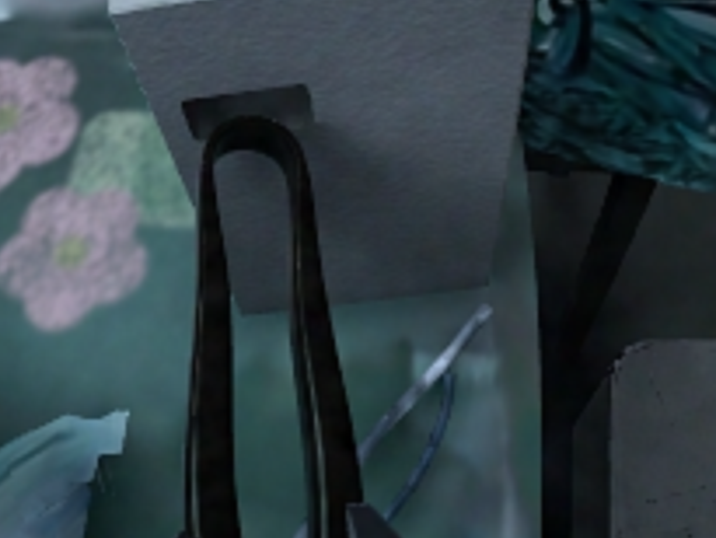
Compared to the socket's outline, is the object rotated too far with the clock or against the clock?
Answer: with

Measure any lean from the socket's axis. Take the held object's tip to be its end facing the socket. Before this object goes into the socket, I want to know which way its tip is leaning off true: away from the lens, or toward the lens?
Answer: Toward the lens

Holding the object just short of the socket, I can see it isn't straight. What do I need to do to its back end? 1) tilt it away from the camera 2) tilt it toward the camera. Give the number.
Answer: 2
